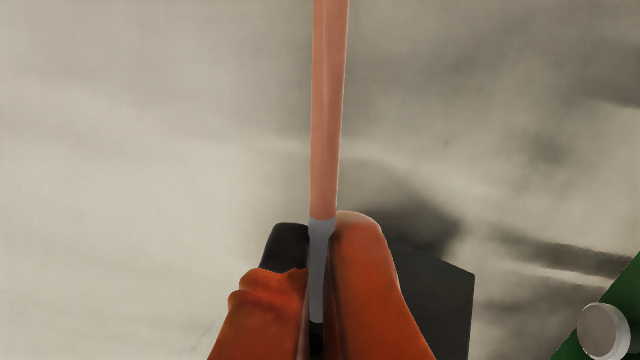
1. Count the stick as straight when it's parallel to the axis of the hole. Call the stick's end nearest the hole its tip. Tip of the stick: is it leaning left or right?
Right.

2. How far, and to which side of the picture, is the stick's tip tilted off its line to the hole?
11° to the right

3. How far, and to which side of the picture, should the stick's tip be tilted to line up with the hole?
11° to the left
